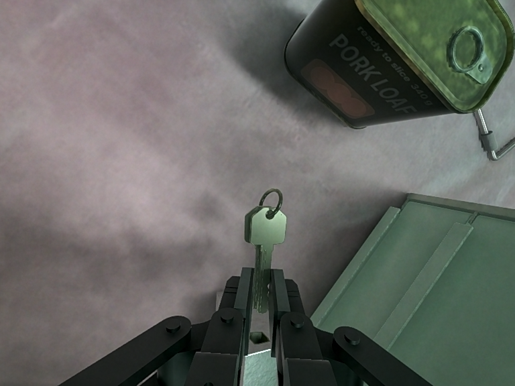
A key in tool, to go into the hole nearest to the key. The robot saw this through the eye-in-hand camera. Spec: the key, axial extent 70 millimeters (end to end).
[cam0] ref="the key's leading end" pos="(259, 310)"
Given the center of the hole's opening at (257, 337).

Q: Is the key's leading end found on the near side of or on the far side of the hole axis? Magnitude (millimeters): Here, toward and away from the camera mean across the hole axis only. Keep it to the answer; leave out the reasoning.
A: Near side, 4.7 mm
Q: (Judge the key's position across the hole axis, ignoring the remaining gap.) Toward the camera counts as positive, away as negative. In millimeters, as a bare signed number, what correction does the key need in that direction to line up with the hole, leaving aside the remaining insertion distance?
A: -4.7
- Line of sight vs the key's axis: 57°
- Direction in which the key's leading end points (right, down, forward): [-0.06, 0.99, 0.12]
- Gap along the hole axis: 20.0 mm
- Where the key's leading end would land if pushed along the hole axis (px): (256, 343)
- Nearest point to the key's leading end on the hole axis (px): (260, 306)
